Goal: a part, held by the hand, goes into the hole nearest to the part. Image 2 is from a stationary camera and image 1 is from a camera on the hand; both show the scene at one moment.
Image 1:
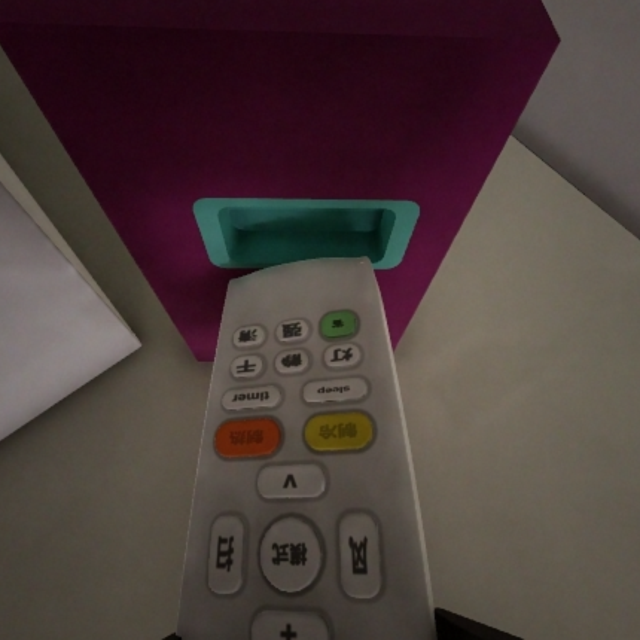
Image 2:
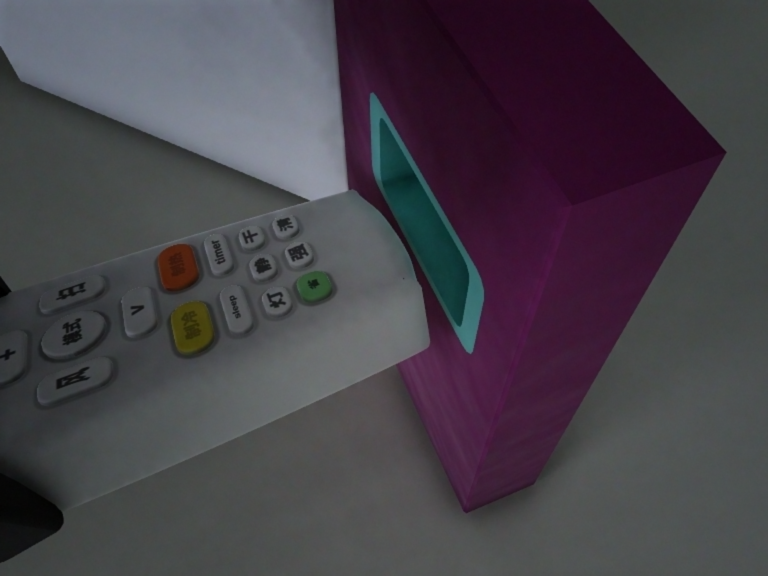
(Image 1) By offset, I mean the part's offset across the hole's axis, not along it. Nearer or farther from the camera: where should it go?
nearer
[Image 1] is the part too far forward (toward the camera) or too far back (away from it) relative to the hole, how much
too far back, 12.2 mm
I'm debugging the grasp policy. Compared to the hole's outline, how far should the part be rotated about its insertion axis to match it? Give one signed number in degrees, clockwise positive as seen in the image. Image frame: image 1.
18°
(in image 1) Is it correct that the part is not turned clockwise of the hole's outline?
Yes
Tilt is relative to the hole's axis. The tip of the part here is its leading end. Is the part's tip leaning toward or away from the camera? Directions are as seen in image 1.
It's leaning toward the camera.
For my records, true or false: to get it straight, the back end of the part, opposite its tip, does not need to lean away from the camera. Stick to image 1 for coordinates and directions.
True
